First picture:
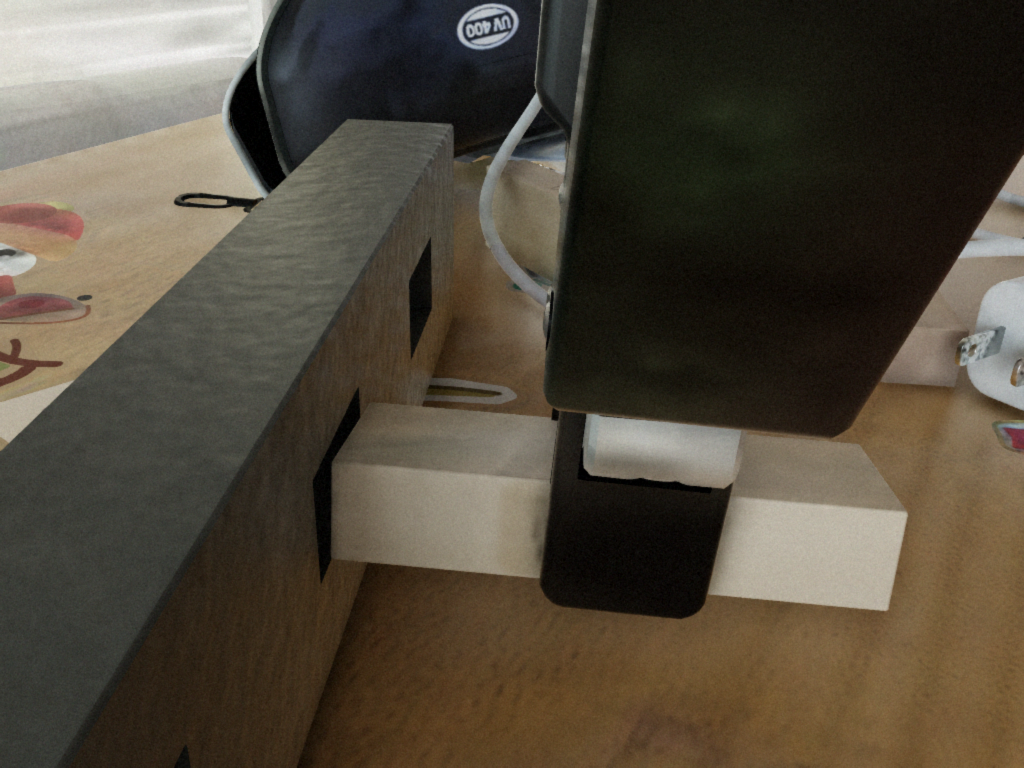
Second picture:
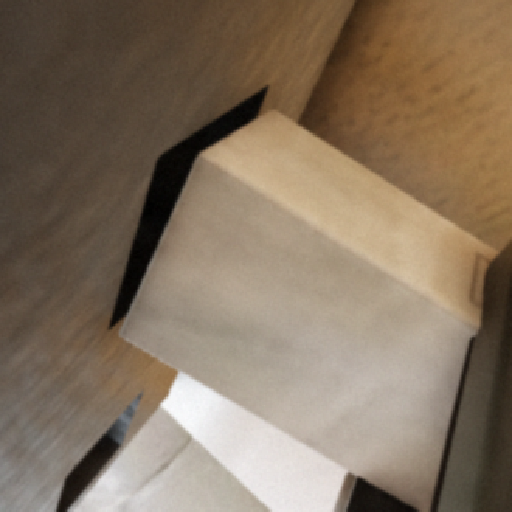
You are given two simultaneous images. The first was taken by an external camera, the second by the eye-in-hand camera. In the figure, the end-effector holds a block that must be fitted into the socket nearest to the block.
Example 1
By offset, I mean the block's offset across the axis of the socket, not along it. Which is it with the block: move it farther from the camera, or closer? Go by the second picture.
Move it farther from the camera, 0.7 mm.
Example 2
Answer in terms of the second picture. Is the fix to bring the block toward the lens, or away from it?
Away from the lens, 0.7 mm.
